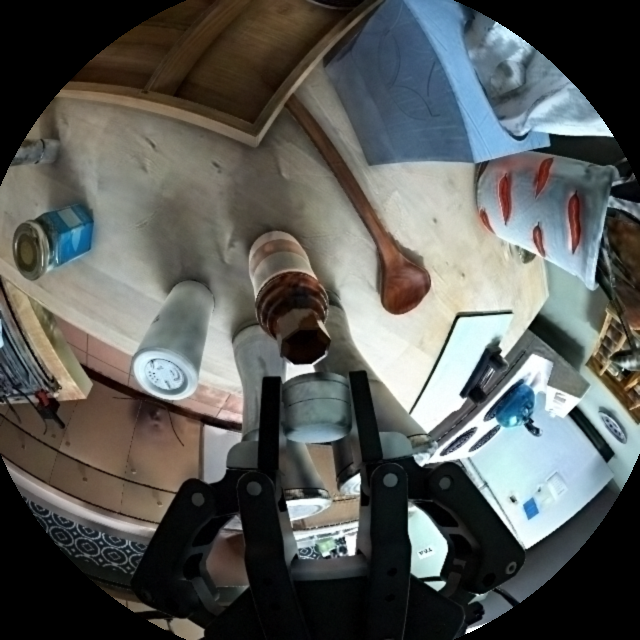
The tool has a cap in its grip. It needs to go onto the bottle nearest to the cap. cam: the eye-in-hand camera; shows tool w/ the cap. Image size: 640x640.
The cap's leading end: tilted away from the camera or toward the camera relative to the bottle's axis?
toward

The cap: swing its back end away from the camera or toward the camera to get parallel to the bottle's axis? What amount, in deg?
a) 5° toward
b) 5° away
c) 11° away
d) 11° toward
d

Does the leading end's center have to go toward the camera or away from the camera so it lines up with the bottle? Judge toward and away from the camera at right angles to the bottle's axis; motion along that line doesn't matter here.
toward

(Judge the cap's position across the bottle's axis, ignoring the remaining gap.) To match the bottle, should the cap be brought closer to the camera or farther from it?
Closer

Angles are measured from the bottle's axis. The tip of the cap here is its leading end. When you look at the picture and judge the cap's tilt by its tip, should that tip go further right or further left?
The tip should go further left.

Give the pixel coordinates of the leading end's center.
(315, 389)

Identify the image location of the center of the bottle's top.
(305, 348)

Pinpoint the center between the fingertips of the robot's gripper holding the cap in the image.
(314, 384)

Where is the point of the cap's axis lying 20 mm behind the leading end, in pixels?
(318, 434)

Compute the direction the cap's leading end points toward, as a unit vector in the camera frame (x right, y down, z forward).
[-0.06, -0.72, 0.69]

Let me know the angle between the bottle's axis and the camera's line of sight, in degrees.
40°

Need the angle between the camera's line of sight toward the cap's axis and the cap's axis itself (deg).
63°

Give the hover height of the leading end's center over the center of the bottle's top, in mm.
18 mm

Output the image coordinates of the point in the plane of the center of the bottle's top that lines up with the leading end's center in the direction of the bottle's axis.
(306, 361)
